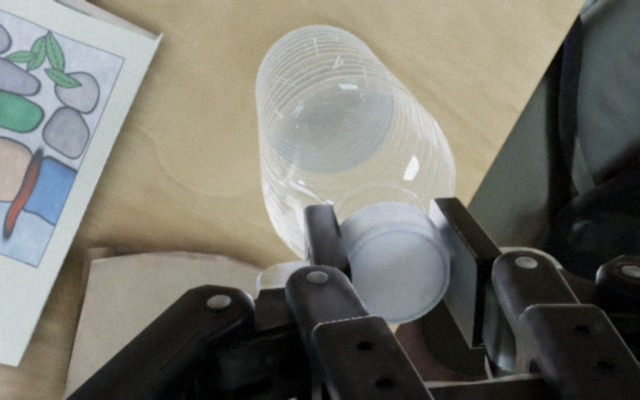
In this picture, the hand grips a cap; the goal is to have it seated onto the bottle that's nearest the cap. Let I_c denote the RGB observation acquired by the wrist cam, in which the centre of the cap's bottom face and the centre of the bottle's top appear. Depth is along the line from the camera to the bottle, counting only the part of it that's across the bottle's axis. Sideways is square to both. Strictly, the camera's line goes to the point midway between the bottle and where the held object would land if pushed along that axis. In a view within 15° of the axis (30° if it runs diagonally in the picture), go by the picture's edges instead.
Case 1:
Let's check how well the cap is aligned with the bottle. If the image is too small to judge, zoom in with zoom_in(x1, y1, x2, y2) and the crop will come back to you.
zoom_in(260, 100, 500, 340)
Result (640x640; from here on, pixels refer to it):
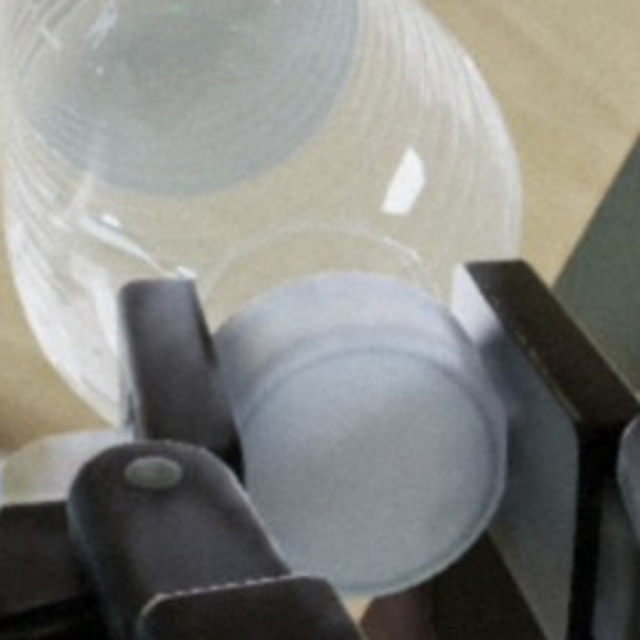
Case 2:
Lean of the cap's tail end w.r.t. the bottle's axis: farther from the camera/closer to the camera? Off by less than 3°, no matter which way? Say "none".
none
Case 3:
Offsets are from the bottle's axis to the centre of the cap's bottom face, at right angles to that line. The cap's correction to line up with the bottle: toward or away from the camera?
Away
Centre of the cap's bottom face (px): x=334, y=411
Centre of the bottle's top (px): x=315, y=346
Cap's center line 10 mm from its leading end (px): x=355, y=462
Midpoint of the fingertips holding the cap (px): x=318, y=358
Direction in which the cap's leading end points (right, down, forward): [-0.10, -0.37, 0.92]
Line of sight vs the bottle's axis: 27°
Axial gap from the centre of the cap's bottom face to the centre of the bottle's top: 17.9 mm
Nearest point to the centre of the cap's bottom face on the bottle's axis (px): x=349, y=427
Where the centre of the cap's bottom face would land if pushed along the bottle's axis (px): x=301, y=332
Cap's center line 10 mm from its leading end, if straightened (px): x=355, y=462
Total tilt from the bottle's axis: 0°
